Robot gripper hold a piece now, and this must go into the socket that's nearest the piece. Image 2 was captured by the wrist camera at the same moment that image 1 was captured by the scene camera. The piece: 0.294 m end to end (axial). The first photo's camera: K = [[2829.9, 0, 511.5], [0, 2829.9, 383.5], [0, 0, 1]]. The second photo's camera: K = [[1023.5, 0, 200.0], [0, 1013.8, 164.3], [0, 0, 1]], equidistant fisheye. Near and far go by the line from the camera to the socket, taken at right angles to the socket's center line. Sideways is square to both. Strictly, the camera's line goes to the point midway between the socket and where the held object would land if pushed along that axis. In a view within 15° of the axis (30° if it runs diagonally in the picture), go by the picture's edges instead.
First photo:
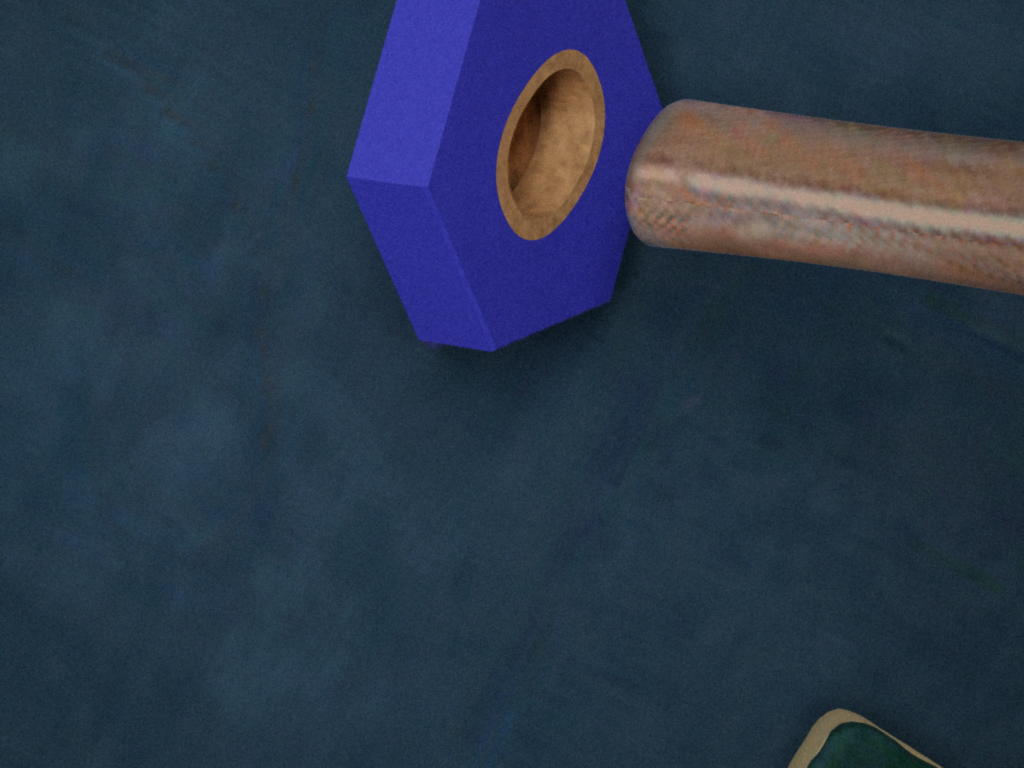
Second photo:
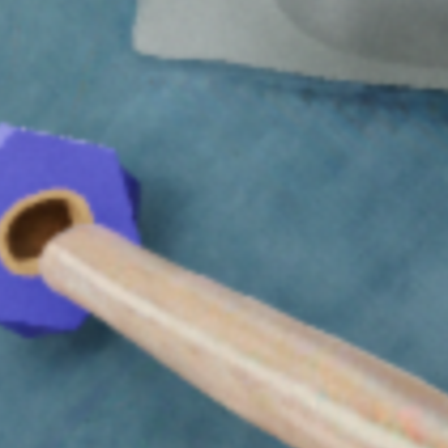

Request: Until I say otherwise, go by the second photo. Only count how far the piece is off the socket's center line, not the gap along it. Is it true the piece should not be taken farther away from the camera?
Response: Yes
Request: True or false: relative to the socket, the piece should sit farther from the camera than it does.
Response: False
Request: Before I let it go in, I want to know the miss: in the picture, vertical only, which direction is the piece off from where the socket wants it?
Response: Down
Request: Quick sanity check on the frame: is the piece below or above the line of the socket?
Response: Below
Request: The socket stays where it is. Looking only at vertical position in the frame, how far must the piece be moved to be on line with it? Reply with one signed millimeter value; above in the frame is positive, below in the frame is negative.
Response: +2.0 mm
